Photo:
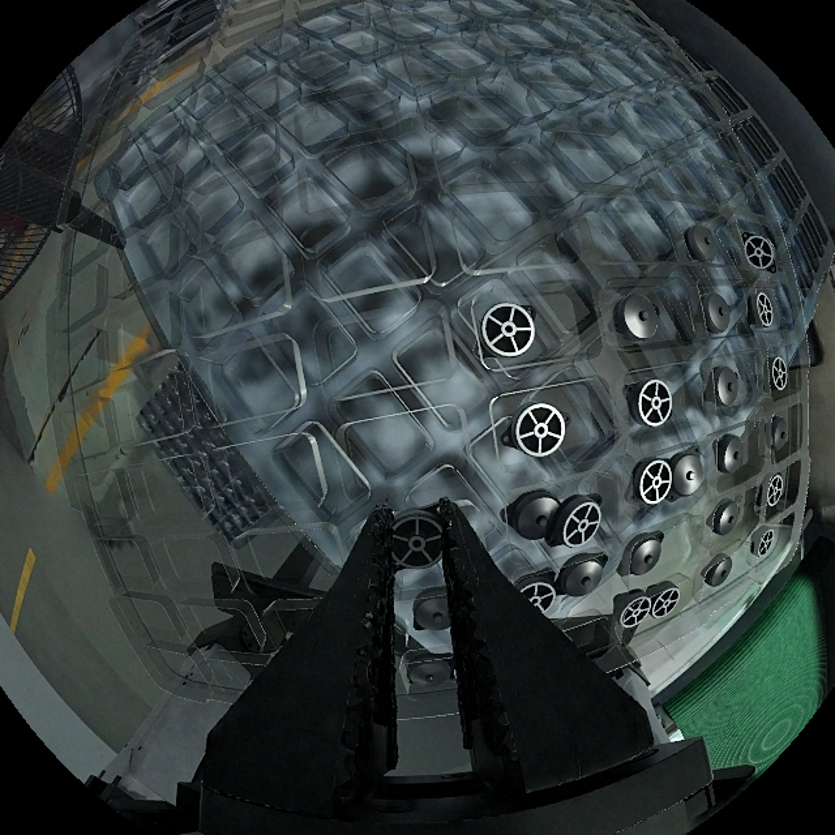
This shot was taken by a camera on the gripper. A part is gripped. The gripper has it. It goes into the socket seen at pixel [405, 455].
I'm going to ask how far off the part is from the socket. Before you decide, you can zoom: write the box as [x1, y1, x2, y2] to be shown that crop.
[210, 360, 550, 700]
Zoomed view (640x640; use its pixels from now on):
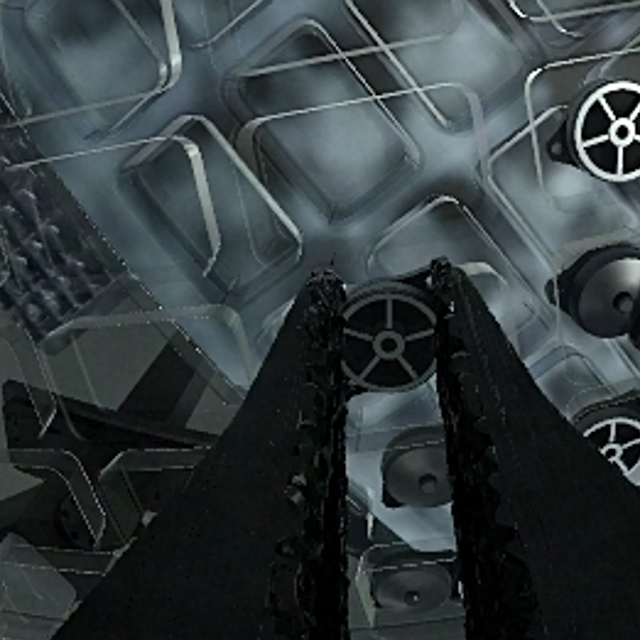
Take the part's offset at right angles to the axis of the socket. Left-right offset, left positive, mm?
-5.2 mm
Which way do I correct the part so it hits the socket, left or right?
left
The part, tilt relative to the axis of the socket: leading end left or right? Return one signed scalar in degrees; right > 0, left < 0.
0.3
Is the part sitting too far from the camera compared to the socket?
Yes
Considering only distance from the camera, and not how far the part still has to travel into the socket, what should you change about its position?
Move it closer to the camera
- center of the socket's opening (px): [366, 178]
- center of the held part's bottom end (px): [389, 330]
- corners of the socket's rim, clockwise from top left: [227, 122], [478, 75], [504, 231], [261, 273]
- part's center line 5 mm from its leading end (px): [388, 341]
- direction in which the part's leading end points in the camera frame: [0.00, -0.02, 1.00]
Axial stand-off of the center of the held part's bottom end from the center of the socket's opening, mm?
Can't tell exactly from nearly end-on: probably 0 to 6 mm. A side view would settle it.
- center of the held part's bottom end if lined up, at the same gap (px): [365, 184]
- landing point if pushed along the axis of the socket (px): [389, 319]
